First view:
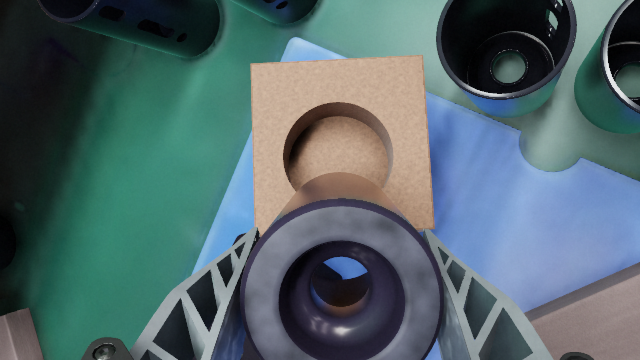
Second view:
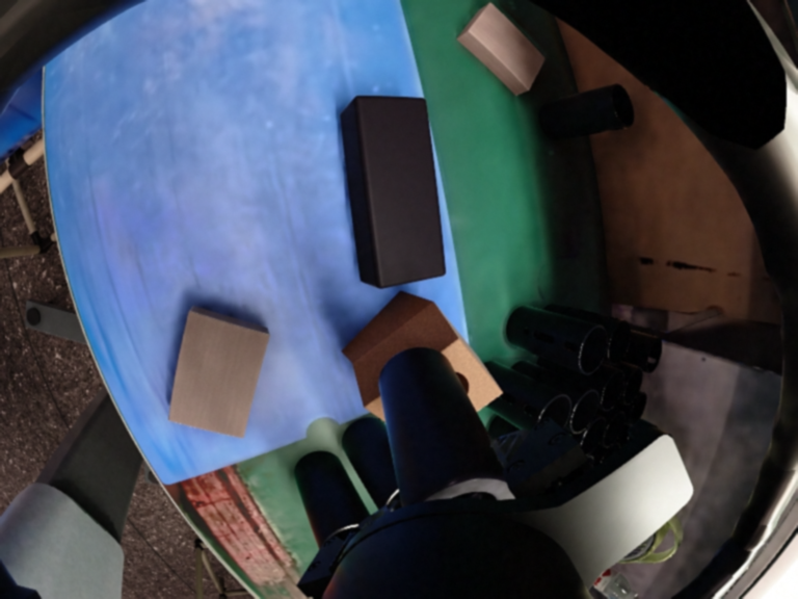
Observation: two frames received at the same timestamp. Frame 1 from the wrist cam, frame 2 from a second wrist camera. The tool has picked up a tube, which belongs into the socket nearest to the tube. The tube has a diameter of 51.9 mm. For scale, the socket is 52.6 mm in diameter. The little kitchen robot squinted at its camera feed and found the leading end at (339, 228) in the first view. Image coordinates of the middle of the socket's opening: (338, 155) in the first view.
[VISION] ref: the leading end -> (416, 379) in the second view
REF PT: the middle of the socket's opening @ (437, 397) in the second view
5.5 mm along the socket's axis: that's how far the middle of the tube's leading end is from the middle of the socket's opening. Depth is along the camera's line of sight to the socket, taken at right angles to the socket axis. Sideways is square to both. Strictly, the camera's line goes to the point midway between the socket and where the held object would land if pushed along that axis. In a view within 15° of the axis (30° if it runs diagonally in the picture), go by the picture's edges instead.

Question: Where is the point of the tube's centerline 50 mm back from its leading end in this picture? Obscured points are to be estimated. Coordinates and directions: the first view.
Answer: (340, 251)

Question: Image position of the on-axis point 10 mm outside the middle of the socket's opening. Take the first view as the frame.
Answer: (338, 152)

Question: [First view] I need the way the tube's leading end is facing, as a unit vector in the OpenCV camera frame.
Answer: [0.03, -0.08, 1.00]

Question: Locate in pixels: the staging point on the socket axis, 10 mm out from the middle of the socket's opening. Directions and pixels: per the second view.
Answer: (442, 406)

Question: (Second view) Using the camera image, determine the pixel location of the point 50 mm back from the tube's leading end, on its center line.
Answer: (433, 427)

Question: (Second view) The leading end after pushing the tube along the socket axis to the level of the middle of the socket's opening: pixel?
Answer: (414, 374)

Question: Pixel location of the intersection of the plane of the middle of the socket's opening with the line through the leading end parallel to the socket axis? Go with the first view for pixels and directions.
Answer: (339, 228)

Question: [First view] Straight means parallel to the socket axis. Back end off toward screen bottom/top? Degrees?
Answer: Toward screen bottom, 12°

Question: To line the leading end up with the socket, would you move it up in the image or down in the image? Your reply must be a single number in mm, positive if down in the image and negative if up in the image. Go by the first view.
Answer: -34.8

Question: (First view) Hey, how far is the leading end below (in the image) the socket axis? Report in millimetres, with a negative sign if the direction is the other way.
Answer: 34.8

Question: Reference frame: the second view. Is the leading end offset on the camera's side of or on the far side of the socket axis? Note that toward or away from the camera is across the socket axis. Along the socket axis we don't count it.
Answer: camera's side

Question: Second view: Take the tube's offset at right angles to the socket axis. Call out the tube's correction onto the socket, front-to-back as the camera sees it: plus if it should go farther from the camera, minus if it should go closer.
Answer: +33.8 mm
